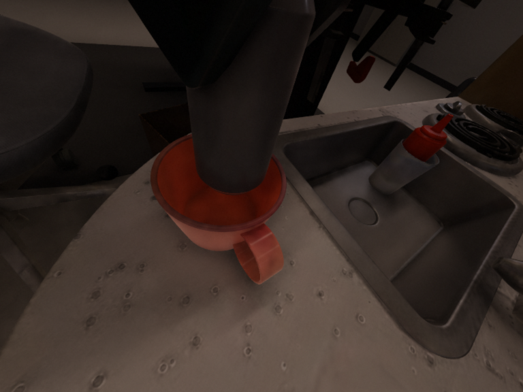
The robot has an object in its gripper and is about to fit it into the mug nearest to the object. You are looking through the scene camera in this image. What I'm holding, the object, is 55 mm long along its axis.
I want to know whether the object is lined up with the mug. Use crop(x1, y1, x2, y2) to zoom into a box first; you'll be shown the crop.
crop(10, 0, 320, 310)
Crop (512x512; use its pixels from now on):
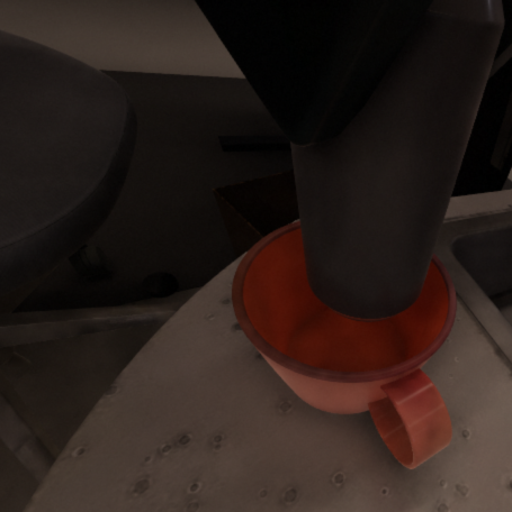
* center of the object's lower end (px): [366, 285]
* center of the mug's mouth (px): [354, 281]
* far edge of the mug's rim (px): [361, 221]
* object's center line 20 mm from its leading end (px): [372, 217]
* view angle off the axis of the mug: 44°
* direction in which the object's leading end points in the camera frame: [-0.20, 0.60, 0.77]
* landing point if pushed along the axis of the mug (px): [365, 289]

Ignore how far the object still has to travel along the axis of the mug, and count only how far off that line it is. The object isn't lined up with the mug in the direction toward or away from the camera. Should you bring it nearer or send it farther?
Farther

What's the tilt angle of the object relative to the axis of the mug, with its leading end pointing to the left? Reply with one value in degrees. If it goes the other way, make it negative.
-1

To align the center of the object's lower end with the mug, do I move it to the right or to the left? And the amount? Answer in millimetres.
left, 3 mm

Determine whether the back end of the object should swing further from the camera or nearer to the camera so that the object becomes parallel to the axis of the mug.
nearer

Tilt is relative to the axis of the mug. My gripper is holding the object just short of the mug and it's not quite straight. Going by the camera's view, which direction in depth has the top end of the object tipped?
Away from the camera
